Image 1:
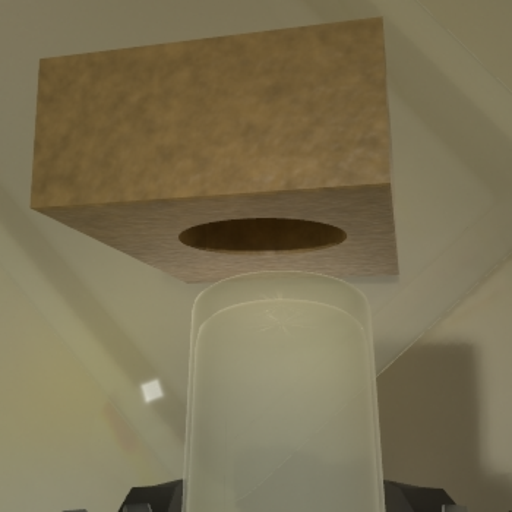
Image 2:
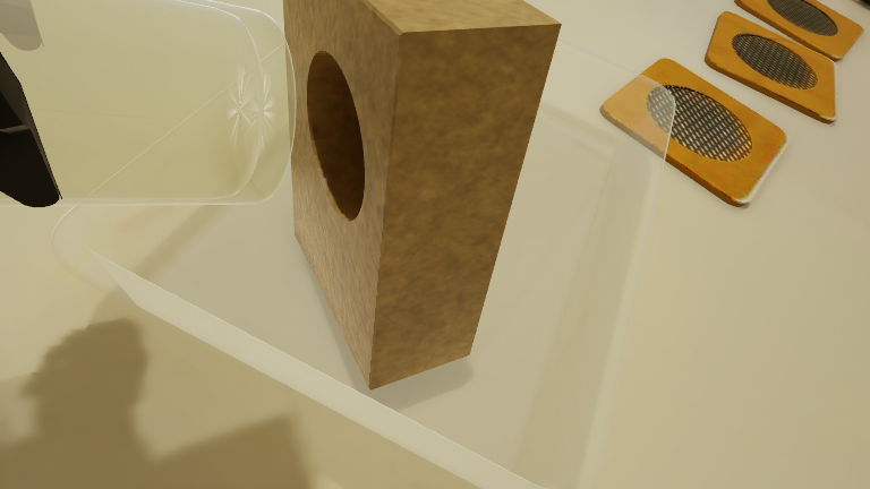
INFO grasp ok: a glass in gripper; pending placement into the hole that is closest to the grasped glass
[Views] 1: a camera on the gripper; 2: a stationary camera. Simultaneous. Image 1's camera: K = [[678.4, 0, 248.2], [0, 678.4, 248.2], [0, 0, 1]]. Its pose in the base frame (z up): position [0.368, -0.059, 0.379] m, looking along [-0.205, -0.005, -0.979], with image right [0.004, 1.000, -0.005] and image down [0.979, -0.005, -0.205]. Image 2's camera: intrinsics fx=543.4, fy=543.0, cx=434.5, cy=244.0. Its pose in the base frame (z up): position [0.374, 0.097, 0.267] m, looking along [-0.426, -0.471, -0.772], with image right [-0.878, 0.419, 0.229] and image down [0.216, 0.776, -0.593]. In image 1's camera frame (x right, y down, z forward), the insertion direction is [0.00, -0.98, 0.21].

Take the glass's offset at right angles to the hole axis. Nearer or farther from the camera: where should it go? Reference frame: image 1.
farther

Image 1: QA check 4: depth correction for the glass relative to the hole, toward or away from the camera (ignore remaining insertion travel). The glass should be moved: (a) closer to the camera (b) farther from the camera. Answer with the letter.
b

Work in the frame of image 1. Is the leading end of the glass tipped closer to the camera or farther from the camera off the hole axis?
farther

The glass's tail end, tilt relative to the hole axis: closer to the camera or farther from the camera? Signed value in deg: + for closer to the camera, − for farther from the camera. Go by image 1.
+14
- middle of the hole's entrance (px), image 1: [262, 238]
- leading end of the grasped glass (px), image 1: [280, 302]
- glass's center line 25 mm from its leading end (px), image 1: [281, 371]
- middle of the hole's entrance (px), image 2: [332, 139]
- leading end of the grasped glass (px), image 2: [264, 111]
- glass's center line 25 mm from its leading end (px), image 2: [184, 104]
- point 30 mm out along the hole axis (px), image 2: [255, 149]
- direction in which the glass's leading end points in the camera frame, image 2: [0.80, -0.05, 0.60]
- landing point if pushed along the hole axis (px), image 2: [343, 102]
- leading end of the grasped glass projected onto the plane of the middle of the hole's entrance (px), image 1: [279, 224]
